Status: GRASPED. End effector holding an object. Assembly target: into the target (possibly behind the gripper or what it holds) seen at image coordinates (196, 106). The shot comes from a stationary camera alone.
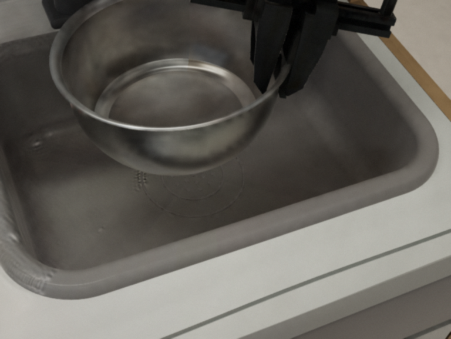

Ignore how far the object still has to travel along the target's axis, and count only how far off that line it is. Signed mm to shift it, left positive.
-10.7 mm

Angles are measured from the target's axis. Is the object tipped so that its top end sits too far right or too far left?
left

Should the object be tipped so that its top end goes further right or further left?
right

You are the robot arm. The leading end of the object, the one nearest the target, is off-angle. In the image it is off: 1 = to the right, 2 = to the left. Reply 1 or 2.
1

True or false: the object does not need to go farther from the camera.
False
